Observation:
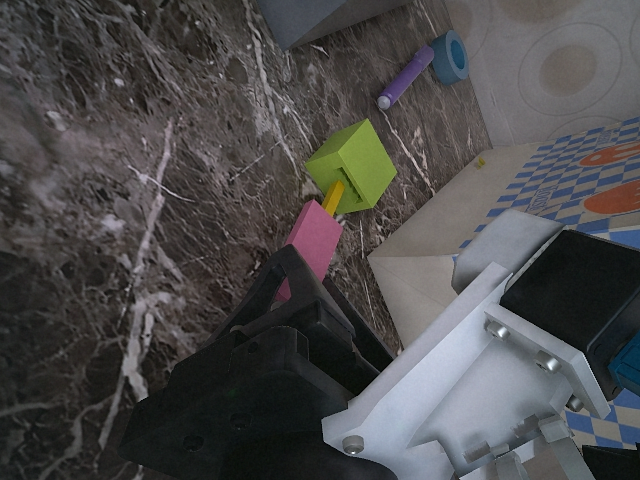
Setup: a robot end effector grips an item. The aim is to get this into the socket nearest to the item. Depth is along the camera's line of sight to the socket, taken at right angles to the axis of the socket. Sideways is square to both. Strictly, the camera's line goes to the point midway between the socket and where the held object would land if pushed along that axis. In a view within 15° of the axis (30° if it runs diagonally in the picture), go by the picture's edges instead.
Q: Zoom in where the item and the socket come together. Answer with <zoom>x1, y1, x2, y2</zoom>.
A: <zoom>260, 140, 400, 280</zoom>
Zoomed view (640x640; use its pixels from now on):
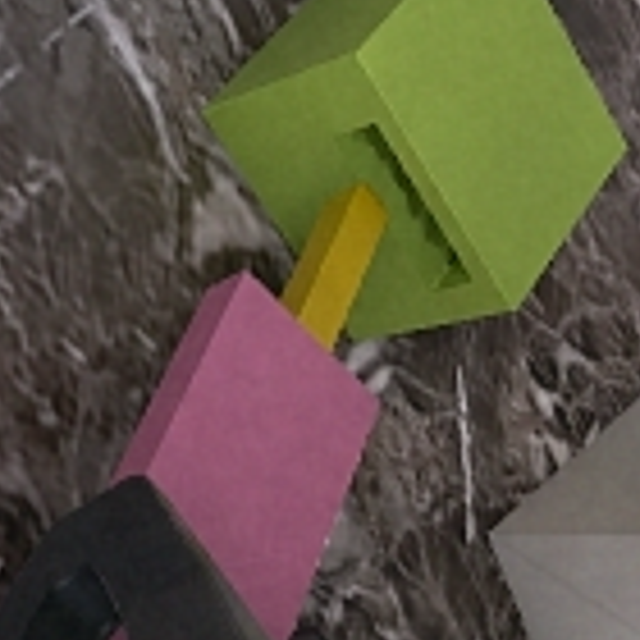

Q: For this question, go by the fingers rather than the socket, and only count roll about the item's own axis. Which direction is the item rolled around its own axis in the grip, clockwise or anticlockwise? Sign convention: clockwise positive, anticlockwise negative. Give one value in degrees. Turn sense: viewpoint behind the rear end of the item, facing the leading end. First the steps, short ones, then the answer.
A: Across its leading end, its midline runs from (350, 182) to (375, 208)
Square in the fingers, that would run from (352, 181) to (374, 209)
So it's rolled about 6° anticlockwise
Final answer: -6

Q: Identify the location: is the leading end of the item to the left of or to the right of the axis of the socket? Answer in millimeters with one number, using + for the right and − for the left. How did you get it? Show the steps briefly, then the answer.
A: Leading end at (363, 195), socket at (403, 210)
Gap along the axis ≈ 1.4 mm
Pushed straight in, it lands at (367, 190)
Its miss has a component of 41.0 px to the left
Scale that way ≈ 6.78 px/mm
Offset = 41.0 / 6.78 = 6.0 mm
Final answer: -6.0

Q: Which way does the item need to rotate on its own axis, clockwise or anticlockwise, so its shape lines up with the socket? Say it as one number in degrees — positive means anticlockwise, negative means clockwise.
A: -6

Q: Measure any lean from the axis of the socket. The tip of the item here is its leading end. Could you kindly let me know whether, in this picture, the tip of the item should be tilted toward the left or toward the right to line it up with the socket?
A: The tip should be tilted toward the right.

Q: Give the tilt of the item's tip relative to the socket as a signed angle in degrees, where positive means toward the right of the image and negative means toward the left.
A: -11°

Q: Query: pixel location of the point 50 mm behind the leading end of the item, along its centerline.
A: (250, 449)

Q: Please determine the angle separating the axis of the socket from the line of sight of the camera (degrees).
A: 47 degrees

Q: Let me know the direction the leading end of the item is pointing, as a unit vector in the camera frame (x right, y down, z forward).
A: [0.32, -0.75, 0.57]

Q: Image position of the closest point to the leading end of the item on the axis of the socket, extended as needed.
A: (399, 216)

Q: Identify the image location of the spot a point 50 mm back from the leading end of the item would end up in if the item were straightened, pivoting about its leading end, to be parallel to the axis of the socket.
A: (182, 416)
